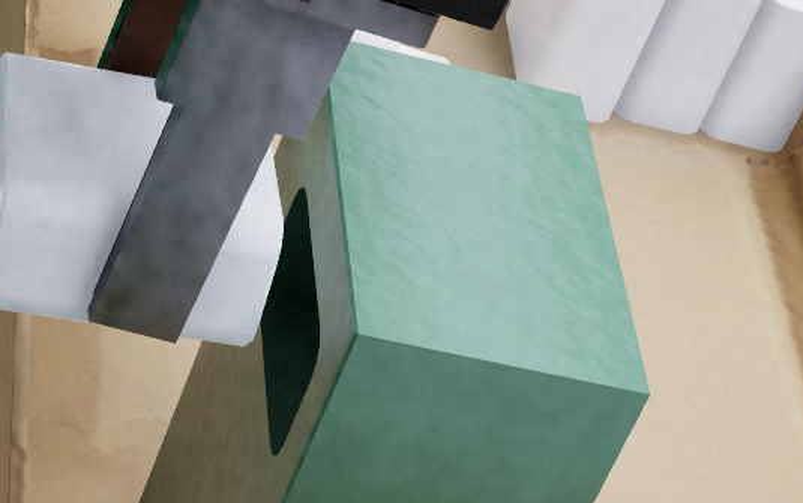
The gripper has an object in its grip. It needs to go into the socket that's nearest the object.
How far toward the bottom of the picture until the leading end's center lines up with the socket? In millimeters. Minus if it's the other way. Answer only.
17

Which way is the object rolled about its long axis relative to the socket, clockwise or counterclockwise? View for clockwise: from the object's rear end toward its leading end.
counterclockwise

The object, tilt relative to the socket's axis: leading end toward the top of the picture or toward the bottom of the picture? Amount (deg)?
3° up

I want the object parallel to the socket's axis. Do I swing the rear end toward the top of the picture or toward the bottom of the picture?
up

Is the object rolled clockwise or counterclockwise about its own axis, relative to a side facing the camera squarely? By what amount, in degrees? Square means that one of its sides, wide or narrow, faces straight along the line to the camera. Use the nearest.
32° clockwise

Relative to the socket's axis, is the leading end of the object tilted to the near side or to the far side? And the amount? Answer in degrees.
1° to the near side

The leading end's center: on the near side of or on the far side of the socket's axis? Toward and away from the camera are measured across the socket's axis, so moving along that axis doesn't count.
far side

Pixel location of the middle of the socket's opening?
(288, 318)

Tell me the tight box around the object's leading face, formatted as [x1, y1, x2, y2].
[230, 99, 284, 346]

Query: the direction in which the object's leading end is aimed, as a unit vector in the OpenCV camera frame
[0.95, 0.15, 0.28]

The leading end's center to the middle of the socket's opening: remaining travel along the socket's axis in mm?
9 mm

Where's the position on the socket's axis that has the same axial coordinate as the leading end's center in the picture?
(242, 309)

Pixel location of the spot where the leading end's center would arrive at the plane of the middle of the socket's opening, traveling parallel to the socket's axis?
(301, 229)

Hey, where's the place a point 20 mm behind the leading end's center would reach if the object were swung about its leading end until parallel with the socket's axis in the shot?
(151, 197)
